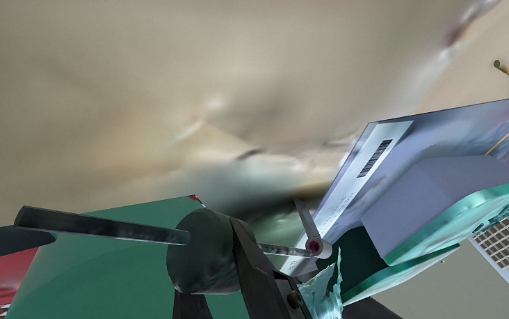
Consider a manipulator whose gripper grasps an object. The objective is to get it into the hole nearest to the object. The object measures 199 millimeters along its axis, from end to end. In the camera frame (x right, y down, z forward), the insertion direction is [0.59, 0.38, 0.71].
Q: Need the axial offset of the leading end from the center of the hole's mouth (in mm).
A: 1.8

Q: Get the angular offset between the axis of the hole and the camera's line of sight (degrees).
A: 23

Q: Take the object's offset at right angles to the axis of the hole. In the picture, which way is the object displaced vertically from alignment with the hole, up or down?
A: Down

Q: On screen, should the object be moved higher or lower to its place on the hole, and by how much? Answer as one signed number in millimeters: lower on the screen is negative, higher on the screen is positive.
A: +7.3 mm

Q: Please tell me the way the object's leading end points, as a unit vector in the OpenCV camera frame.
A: [0.61, 0.38, 0.69]

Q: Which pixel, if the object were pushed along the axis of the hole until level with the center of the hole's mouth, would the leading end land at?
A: (310, 254)

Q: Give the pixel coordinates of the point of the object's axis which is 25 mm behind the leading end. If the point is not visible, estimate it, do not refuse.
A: (295, 250)

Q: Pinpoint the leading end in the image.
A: (309, 253)

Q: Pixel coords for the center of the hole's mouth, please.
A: (314, 246)

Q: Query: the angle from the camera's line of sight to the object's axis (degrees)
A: 25

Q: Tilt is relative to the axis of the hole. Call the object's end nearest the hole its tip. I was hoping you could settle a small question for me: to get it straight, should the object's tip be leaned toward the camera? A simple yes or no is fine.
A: No

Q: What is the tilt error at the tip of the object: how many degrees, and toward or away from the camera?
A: 2° toward the camera

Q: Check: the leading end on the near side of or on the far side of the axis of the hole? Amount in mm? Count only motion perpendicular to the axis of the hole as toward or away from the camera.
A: 2.2 mm to the far side

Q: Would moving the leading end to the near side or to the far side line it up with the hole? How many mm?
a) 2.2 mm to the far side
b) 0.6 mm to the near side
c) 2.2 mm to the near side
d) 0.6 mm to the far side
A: c
